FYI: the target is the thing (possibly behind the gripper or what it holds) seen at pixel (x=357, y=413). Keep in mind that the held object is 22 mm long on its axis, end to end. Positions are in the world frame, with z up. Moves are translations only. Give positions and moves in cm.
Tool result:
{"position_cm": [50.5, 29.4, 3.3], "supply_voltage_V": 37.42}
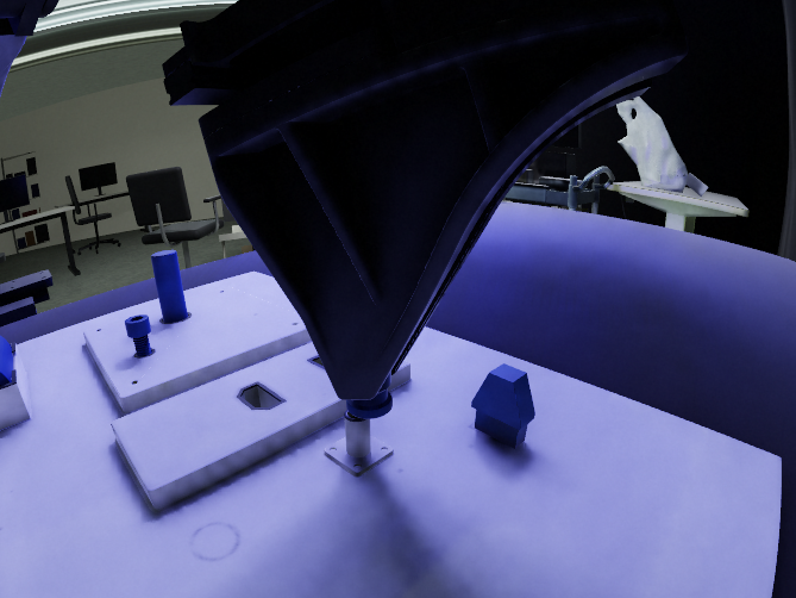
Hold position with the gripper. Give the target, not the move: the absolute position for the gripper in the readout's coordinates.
[50.5, 29.4, 3.3]
